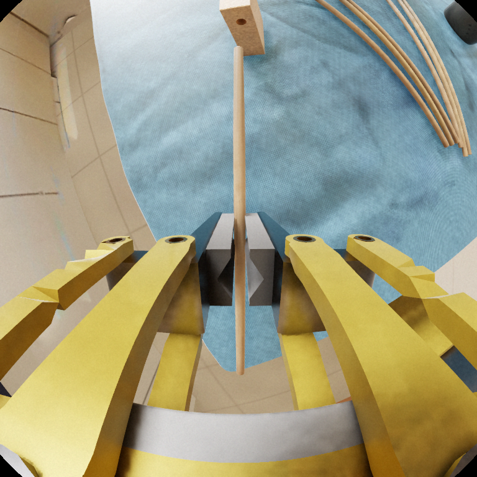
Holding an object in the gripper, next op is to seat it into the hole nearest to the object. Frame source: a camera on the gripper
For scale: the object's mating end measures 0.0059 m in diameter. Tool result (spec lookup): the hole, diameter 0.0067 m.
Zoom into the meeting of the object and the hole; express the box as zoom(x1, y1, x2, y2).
zoom(200, 0, 300, 100)
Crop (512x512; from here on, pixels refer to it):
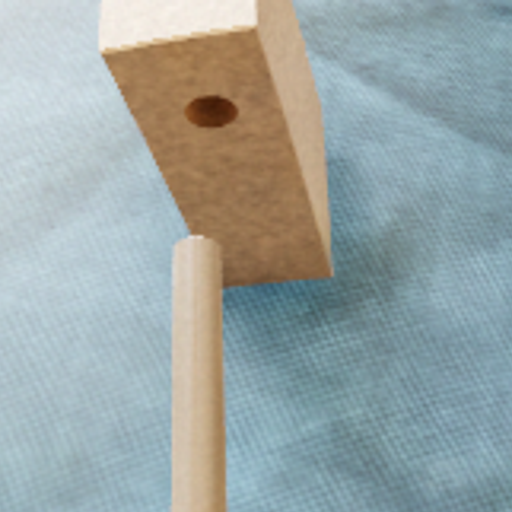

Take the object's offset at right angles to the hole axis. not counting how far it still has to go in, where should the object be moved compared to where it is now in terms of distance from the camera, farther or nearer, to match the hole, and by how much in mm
farther, 6.1 mm

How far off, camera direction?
6.1 mm too close to the camera.

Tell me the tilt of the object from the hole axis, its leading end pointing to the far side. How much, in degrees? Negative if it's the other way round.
-7

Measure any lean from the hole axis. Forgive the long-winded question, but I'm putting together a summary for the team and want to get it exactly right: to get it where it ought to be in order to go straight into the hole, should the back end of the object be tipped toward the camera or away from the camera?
Toward

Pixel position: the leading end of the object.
[197, 244]

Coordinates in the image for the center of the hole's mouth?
[211, 112]

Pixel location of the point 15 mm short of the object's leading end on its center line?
[198, 353]

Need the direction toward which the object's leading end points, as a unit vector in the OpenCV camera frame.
[-0.01, -0.95, -0.31]

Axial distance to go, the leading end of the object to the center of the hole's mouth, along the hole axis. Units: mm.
29.3 mm

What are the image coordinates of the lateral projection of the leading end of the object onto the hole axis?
[212, 274]

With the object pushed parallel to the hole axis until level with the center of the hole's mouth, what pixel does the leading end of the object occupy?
[196, 81]

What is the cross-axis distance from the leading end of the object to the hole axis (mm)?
6.4 mm
